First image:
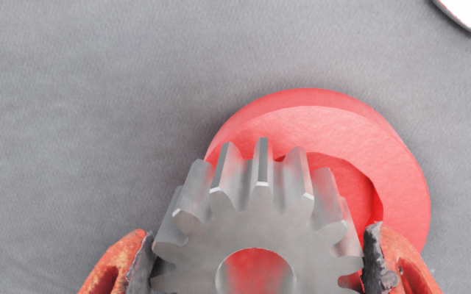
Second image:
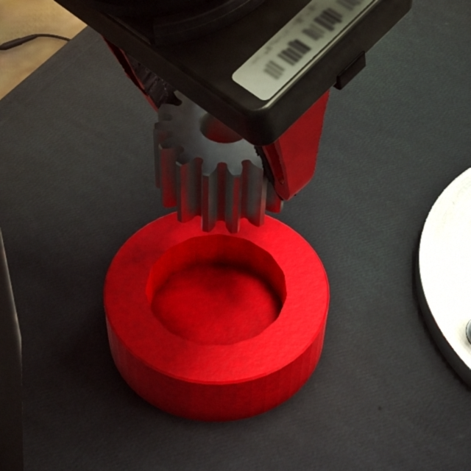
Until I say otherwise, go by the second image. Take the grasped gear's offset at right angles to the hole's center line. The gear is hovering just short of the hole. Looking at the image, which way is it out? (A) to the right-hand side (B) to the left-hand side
A
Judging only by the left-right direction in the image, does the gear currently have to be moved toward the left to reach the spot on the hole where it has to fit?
Yes
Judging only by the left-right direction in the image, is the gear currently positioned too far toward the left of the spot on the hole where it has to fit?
No
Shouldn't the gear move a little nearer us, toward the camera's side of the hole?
Yes
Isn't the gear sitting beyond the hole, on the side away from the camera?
Yes
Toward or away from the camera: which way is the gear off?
Away from the camera
